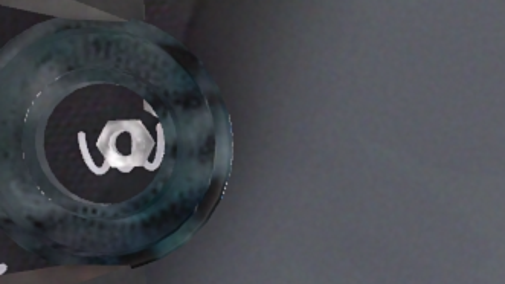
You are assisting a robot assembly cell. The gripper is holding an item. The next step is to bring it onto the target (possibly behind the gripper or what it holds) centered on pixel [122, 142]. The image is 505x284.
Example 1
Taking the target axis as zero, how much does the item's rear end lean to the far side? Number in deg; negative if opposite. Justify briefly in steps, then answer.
Leading end at (107, 144)
10 mm back along its center line: (93, 142)
If it were straight, that would be at (91, 143)
The difference has a component of 2.5 px to the near side
At about 5.74 px/mm, that's 2.5 / 5.74 = 0.4 mm
Its rear end leans asin(0.4 / 10) = 2° that way, so its leading end points to the far side
Answer: -2
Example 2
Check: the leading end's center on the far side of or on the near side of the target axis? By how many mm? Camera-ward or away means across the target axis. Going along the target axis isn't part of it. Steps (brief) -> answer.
Leading end at (107, 144), target at (122, 142)
Gap along the axis ≈ 3.8 mm
Pushed straight on, it lands at (112, 144)
Its miss has a component of 9.6 px to the far side
Scale that way ≈ 5.31 px/mm
Offset = 9.6 / 5.31 = 1.8 mm
Answer: Far side, 1.8 mm
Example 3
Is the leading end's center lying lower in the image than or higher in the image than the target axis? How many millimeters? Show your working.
Leading end at (107, 144), target at (122, 142)
Gap along the axis ≈ 3.8 mm
Pushed straight on, it lands at (112, 144)
Its miss has a component of 2.2 px toward the bottom of the picture
Scale that way ≈ 5.16 px/mm
Offset = 2.2 / 5.16 = 0.4 mm
Answer: Lower, 0.4 mm
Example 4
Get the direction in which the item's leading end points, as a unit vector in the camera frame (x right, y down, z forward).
[-0.14, -0.08, 0.99]
